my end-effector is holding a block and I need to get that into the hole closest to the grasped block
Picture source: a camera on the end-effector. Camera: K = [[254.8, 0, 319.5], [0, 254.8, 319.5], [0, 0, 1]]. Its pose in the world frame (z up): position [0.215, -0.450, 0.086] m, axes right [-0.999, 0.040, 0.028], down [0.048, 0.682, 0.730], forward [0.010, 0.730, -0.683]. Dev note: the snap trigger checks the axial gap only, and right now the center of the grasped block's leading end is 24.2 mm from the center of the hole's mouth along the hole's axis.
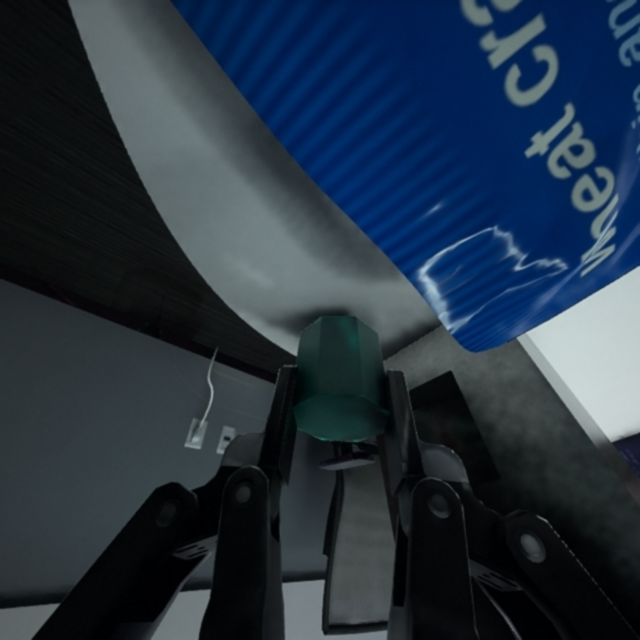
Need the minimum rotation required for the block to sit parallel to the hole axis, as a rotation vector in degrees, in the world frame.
[-4, -5, 4]

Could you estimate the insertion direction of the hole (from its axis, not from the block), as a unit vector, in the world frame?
[-0.76, 0.65, 0.00]

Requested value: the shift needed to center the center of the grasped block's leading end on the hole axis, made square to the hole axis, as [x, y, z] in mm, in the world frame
[-7.4, -8.8, 15.7]

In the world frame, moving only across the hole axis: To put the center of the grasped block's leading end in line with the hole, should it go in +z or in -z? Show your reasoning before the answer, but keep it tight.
Move down in the image ≈ 6.2 mm, along [0.37, 0.44, 0.82]
Move away from the camera ≈ -18.5 mm, along [0.53, 0.62, -0.58]
z: 6.2 × 0.82 + -18.5 × -0.58 = 15.8 mm
So: +z

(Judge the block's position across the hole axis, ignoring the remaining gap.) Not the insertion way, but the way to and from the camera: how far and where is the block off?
18.5 mm too far from the camera

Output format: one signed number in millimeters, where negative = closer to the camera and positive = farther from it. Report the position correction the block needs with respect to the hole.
-18.5

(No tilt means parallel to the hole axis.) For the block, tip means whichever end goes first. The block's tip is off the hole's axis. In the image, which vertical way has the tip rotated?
Down

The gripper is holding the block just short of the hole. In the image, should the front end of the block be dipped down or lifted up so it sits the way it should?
up

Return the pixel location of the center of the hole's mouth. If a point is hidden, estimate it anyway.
(429, 431)

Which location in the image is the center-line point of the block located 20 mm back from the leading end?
(336, 376)

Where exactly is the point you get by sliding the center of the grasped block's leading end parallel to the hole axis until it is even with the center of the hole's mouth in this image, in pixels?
(400, 407)
